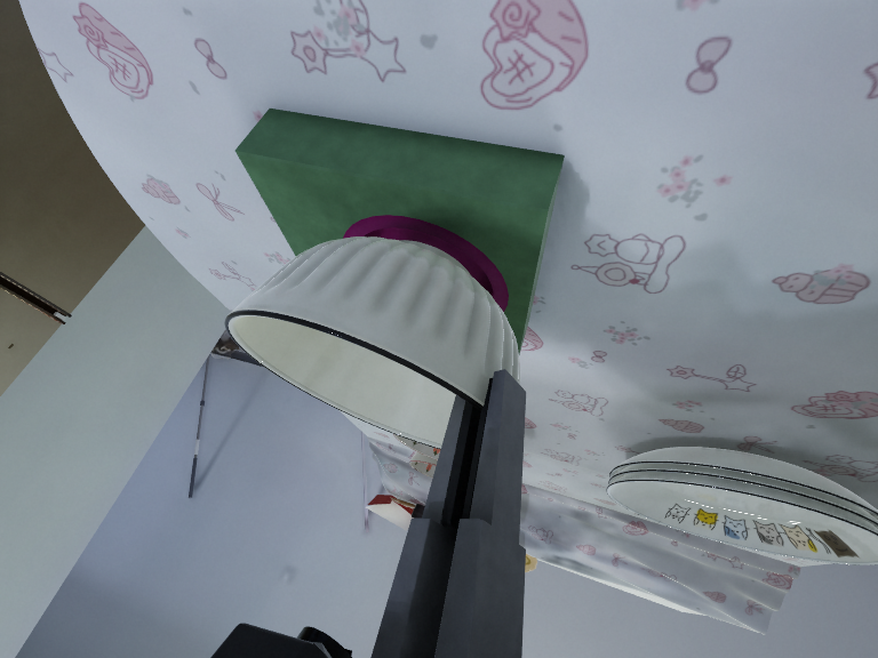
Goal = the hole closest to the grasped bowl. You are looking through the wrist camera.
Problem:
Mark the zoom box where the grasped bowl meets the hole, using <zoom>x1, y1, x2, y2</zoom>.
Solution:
<zoom>180, 50, 700, 570</zoom>
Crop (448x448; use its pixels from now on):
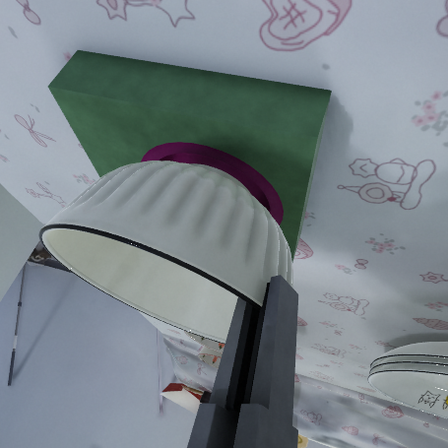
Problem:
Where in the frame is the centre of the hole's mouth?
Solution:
[209, 197]
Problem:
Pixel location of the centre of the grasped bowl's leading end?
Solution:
[213, 193]
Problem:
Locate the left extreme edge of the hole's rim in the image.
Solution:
[151, 172]
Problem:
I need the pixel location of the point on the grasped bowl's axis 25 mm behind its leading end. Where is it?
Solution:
[195, 232]
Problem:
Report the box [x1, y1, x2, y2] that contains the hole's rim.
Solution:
[152, 153, 270, 232]
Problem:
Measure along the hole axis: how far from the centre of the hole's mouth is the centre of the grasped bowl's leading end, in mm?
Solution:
16.5 mm
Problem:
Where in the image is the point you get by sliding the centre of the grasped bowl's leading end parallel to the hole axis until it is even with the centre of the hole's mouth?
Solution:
[223, 170]
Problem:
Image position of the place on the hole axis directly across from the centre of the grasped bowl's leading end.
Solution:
[200, 219]
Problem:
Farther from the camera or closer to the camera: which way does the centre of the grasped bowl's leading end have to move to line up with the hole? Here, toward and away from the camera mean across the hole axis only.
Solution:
farther
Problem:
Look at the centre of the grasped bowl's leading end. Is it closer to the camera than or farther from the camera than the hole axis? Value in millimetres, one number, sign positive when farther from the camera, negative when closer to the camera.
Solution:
-32.9
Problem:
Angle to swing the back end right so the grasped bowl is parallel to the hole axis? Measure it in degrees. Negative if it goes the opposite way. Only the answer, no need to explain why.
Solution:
+2
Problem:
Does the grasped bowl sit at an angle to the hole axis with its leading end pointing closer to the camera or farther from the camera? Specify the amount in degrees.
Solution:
3° closer
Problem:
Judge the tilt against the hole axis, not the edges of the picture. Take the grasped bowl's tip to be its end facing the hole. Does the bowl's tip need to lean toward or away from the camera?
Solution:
It needs to lean away from the camera.
